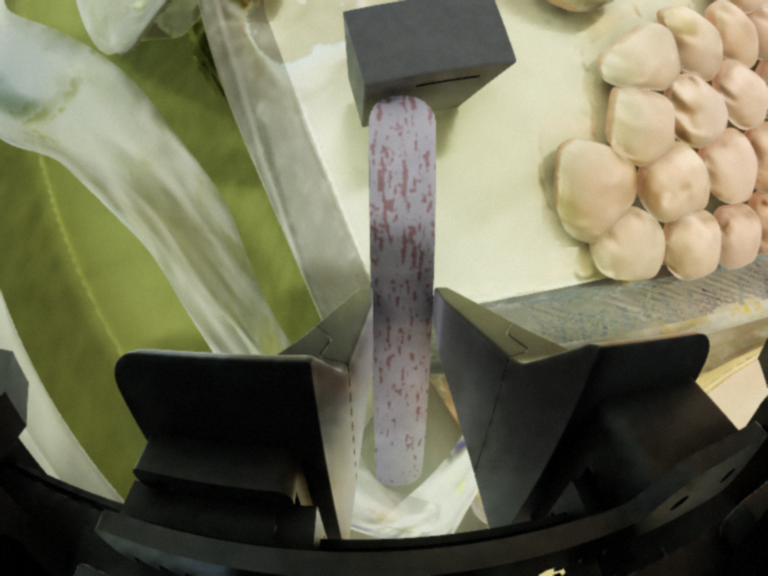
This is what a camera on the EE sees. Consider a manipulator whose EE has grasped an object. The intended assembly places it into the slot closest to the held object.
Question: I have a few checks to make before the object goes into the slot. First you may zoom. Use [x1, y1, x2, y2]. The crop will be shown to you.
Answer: [270, 40, 600, 370]
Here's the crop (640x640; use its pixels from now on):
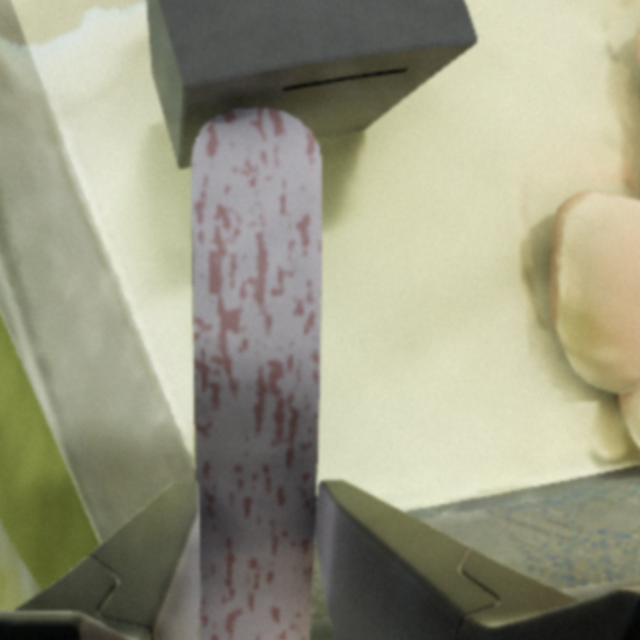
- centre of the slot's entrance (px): (346, 78)
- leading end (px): (256, 108)
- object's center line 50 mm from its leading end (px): (257, 425)
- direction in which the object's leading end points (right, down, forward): [-0.01, -0.95, -0.30]
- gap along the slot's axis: 2.2 mm
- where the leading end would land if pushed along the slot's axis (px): (253, 95)
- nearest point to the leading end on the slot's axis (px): (350, 91)
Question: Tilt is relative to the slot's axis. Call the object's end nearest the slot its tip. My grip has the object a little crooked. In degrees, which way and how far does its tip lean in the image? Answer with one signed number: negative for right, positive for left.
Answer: -14°
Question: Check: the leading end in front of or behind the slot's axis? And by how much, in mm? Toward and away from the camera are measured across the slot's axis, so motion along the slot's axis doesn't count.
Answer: in front, 4.0 mm
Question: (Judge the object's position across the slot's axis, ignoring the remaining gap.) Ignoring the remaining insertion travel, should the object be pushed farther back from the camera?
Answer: Yes.
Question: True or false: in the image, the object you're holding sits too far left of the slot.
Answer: True
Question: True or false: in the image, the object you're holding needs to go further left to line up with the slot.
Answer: False
